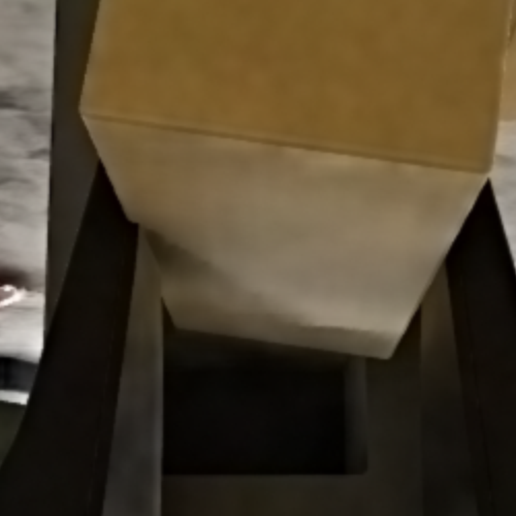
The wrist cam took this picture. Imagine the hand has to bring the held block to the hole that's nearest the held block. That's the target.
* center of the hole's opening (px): x=248, y=399
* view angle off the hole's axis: 7 deg
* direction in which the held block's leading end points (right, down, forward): [0.01, 0.24, 0.97]
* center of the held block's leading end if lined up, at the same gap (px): x=248, y=389
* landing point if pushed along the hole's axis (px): x=289, y=298
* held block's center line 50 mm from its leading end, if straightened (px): x=309, y=149

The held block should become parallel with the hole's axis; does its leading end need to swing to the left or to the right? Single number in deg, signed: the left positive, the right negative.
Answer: 1

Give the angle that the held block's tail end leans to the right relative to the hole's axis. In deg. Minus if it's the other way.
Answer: -1

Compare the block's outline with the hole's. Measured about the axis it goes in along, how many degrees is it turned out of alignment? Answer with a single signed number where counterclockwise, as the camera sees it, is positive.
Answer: -9 degrees

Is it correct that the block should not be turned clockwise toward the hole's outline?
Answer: Yes

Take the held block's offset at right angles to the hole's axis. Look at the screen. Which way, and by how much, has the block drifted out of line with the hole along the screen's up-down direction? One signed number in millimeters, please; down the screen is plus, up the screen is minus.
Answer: -12.4 mm

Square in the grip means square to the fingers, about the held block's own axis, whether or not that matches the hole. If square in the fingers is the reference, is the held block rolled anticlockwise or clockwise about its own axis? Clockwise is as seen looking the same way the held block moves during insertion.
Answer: clockwise

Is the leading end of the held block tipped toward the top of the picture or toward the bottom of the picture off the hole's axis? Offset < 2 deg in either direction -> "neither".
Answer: neither

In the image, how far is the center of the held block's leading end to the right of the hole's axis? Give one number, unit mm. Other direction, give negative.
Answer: 4.9

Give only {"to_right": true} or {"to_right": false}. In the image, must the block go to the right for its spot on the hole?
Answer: {"to_right": false}
